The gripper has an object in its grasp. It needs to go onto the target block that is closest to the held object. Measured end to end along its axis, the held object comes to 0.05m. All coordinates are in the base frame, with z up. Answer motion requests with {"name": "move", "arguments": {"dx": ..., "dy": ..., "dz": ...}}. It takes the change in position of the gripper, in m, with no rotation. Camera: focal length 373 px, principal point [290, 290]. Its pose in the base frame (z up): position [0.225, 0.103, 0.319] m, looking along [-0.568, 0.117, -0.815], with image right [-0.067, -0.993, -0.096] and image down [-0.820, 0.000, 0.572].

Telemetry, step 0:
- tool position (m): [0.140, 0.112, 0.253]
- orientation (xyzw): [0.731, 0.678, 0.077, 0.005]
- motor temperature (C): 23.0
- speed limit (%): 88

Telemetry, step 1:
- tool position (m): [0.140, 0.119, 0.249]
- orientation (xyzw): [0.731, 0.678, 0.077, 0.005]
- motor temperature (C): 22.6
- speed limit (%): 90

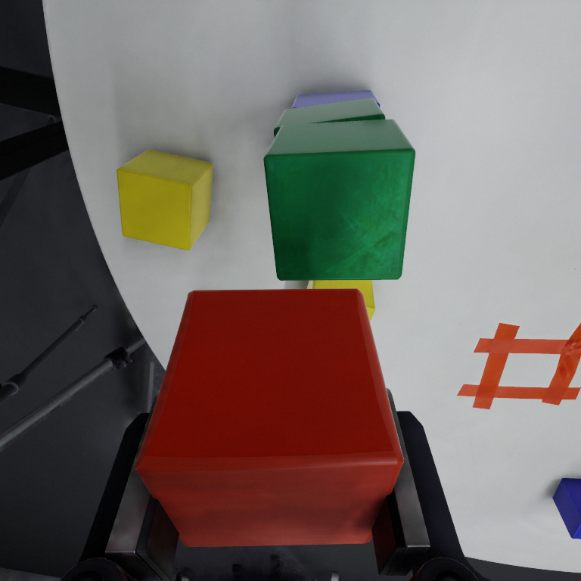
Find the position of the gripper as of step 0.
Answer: [0.140, 0.112, 0.253]
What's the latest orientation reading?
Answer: [0.731, 0.678, 0.077, 0.005]
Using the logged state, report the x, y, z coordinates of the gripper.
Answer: [0.140, 0.119, 0.249]
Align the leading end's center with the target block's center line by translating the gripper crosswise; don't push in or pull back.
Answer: {"name": "move", "arguments": {"dx": 0.026, "dy": -0.019, "dz": 0.000}}
